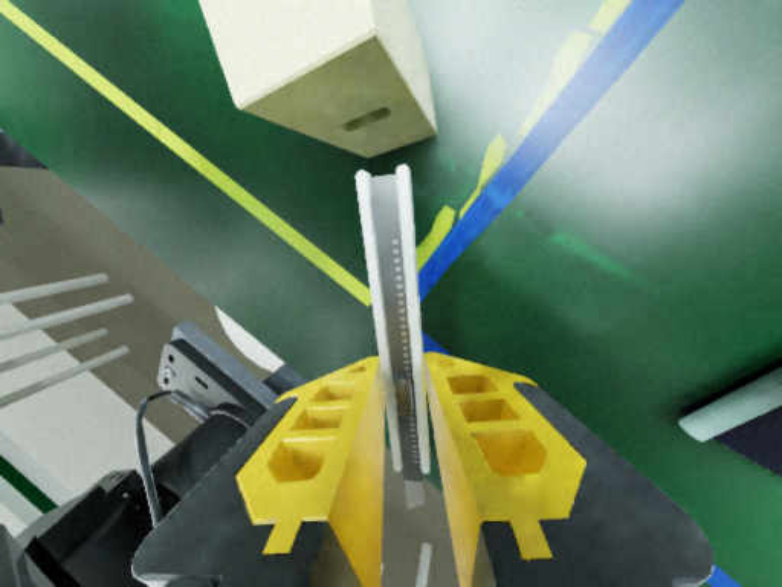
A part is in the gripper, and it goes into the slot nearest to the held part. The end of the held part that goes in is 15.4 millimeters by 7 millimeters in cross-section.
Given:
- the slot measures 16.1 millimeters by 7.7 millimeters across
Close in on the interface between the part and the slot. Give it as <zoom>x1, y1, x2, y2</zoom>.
<zoom>130, 0, 560, 430</zoom>
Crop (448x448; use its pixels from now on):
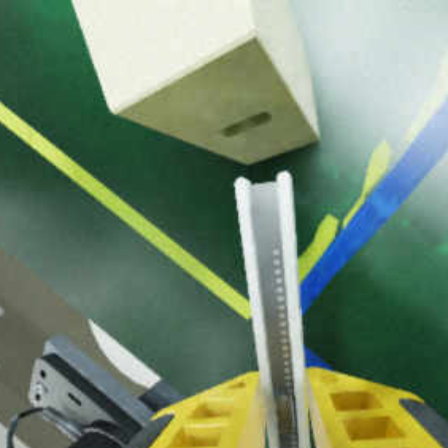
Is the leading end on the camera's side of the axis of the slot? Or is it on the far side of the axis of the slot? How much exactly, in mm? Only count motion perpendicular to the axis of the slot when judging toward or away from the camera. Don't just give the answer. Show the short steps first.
Leading end at (263, 175), slot at (245, 125)
Gap along the axis ≈ 16.6 mm
Pushed straight in, it lands at (248, 106)
Its miss has a component of 18.0 px towards the camera
Scale that way ≈ 1.57 px/mm
Offset = 18.0 / 1.57 = 11.5 mm
=> 11.5 mm to the camera's side
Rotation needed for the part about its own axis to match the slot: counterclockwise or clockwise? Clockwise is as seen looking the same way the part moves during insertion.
Counterclockwise
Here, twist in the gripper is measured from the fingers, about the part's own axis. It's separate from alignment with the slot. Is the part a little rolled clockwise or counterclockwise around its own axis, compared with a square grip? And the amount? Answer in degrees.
7 deg counterclockwise
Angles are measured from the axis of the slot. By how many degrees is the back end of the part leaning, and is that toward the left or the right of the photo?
7°, toward the left.
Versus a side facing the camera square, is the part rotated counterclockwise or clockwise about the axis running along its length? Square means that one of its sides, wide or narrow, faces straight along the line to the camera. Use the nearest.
Counterclockwise
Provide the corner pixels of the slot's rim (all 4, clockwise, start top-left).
(216, 131), (265, 110), (274, 119), (228, 137)
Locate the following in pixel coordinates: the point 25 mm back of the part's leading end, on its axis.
(272, 266)
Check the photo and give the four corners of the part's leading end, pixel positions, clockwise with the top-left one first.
(232, 177), (289, 169), (291, 174), (239, 181)
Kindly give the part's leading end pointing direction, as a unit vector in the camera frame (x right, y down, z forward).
[-0.10, -0.95, -0.31]
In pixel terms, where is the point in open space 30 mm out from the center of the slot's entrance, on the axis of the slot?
(268, 227)
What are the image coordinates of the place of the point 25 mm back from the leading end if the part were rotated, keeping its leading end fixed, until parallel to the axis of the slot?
(282, 265)
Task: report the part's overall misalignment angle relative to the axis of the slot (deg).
7
